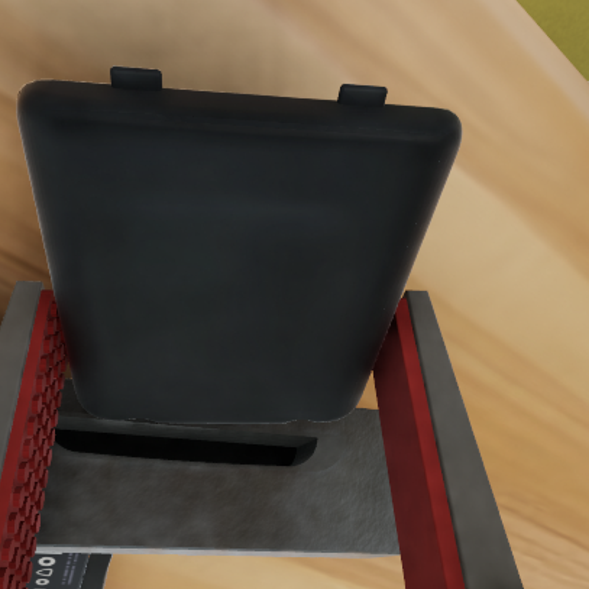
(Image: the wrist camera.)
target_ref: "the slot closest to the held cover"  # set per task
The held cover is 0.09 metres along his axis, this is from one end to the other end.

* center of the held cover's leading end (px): (220, 414)
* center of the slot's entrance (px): (190, 443)
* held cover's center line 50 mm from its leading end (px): (234, 277)
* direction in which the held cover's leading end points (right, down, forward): [-0.12, 0.70, 0.71]
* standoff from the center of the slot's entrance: 10 mm
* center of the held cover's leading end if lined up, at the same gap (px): (200, 436)
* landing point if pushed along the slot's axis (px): (210, 422)
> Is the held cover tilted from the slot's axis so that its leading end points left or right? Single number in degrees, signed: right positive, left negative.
+14
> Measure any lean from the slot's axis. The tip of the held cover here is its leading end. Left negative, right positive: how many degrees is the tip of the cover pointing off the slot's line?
14°
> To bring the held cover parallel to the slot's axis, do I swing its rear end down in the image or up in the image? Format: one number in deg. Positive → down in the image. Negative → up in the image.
+15
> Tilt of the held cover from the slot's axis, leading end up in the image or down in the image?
down
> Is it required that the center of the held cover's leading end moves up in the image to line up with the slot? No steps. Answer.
no
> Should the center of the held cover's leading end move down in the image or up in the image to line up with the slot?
down
